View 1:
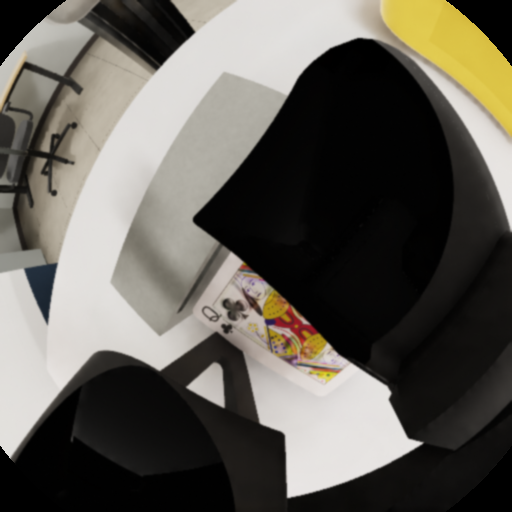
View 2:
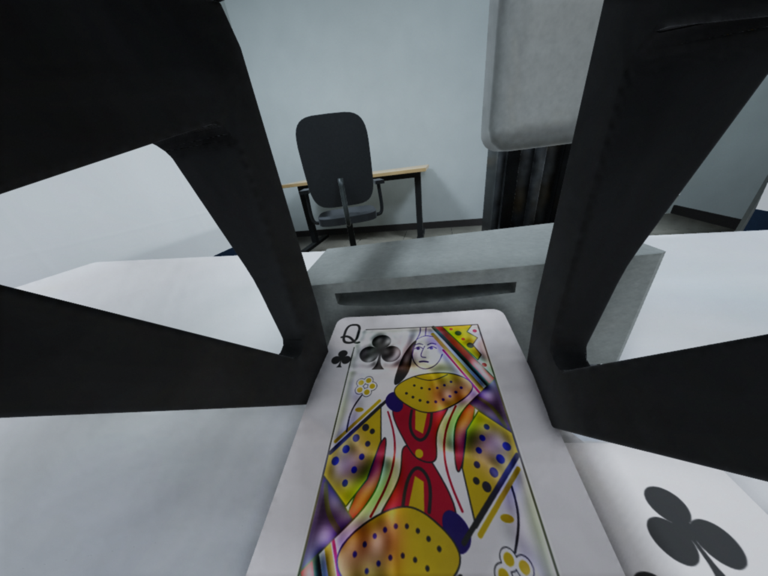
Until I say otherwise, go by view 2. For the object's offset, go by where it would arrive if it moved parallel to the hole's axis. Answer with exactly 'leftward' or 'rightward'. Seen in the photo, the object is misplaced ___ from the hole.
leftward
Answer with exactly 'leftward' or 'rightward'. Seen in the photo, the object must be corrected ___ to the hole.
rightward
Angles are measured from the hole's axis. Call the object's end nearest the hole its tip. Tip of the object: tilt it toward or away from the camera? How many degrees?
Away, 7°
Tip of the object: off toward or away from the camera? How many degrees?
Toward, 7°
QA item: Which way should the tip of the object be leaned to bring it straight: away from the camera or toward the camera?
The tip should be leaned 7° away from the camera.
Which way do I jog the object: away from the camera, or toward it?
toward
